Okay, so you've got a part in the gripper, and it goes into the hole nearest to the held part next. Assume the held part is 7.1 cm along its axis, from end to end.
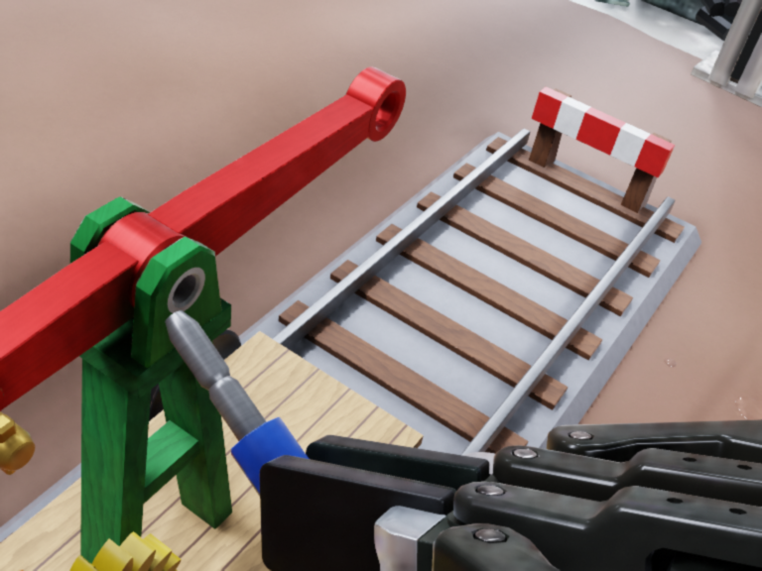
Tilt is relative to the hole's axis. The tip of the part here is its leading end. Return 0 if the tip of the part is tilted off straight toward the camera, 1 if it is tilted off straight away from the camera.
0
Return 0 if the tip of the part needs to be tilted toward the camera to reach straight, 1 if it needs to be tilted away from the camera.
1
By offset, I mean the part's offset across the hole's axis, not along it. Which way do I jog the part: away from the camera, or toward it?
away
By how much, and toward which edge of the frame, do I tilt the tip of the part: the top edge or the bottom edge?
21° toward the bottom edge
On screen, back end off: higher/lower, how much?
Lower, 21°
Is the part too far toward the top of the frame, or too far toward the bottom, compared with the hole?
Too far toward the bottom
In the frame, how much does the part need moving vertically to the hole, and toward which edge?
6 mm, toward the top edge
